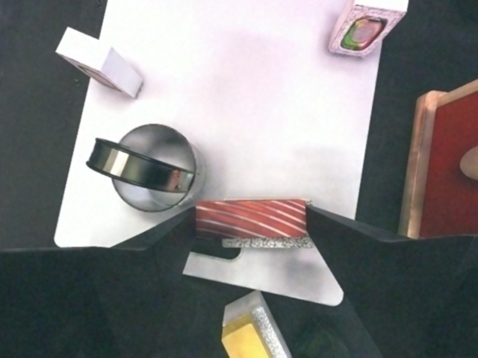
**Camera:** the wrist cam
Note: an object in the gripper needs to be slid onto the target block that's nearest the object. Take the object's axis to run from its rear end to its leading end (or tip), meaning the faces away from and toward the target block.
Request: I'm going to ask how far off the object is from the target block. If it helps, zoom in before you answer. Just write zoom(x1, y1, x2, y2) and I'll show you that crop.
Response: zoom(150, 110, 390, 350)
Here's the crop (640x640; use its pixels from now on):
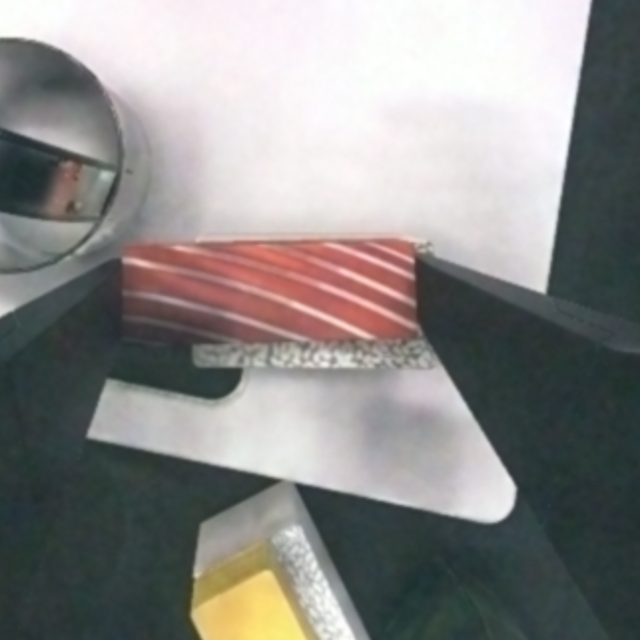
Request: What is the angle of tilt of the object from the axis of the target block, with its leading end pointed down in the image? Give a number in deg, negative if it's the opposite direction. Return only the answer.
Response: 0
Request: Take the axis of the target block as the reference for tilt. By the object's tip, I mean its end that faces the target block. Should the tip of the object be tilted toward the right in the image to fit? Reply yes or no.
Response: yes
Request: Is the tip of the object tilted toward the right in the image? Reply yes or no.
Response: no
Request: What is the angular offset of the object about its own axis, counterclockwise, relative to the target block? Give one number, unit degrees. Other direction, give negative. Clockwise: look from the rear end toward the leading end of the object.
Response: 1
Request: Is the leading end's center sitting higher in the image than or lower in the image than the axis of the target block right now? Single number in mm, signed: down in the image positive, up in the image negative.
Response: -6.8
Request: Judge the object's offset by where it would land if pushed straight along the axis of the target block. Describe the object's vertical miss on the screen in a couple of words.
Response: Too far up
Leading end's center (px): x=266, y=284
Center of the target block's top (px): x=312, y=304
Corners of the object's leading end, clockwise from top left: x=130, y=242, x=397, y=237, x=400, y=325, x=130, y=333
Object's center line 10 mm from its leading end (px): x=271, y=292
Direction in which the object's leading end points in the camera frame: [-0.05, 0.05, 1.00]
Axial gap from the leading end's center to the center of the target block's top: 5.3 mm
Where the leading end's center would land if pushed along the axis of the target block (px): x=266, y=280
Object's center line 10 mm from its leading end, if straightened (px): x=268, y=292
